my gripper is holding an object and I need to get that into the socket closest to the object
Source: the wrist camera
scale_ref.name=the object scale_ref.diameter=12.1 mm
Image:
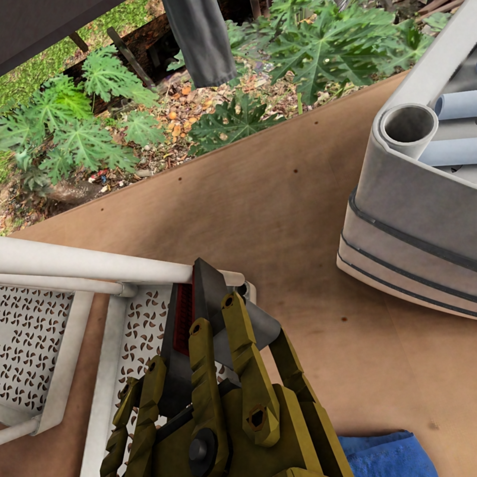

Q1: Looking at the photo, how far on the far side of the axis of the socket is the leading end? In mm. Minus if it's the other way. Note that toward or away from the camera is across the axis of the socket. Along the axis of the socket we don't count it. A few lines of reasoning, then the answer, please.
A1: Leading end at [239, 279], socket at [240, 289]
Gap along the axis ≈ 13.8 mm
Pushed straight in, it lands at [243, 281]
Its miss has a component of 0.2 px to the near side
Scale that way ≈ 0.97 px/mm
Offset = 0.2 / 0.97 = 0.2 mm
So: -0.2

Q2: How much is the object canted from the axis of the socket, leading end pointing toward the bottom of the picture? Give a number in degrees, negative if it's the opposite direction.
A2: -7

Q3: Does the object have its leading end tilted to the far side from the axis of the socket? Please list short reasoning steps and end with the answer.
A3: Leading end at [239, 279]
50 mm back along its center line: [209, 276]
If it were straight, that would be at [218, 271]
The difference has a component of 7.9 px to the far side
At about 1.21 px/mm, that's 7.9 / 1.21 = 6.5 mm
Its rear end leans asin(6.5 / 50) = 7° that way, so its leading end points to the near side
So: no

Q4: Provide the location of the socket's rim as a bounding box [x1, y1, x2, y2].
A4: [234, 282, 246, 295]

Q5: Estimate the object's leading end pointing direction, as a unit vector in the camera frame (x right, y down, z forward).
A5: [0.46, 0.19, 0.87]

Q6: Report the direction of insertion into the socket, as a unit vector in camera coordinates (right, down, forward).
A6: [0.31, 0.27, 0.91]
